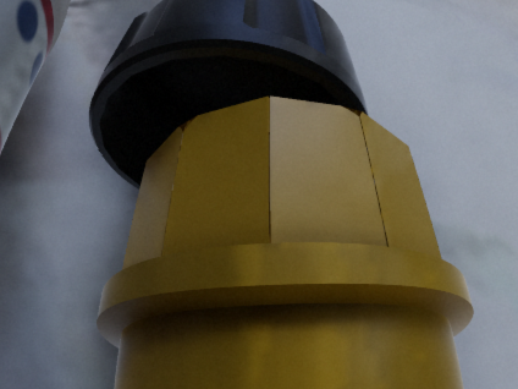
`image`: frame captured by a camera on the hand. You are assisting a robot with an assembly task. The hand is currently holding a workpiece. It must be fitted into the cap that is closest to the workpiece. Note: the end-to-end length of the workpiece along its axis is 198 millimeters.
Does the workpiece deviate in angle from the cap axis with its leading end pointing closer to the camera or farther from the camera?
Farther

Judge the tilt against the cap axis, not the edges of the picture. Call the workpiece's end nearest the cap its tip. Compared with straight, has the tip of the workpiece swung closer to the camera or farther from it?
farther

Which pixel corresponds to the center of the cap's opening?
(227, 154)

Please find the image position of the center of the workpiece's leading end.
(280, 200)

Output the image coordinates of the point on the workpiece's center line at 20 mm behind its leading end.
(284, 313)

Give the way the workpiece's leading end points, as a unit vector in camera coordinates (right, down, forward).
[-0.05, -0.66, 0.75]

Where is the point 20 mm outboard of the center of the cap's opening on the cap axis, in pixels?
(219, 258)

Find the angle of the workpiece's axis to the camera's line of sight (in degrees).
55 deg

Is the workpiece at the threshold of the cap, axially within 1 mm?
No

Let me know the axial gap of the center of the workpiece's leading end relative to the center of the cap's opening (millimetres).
9.3 mm

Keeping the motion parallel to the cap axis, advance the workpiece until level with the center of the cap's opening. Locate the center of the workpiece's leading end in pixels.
(280, 154)

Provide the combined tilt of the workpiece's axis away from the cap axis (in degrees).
7 deg
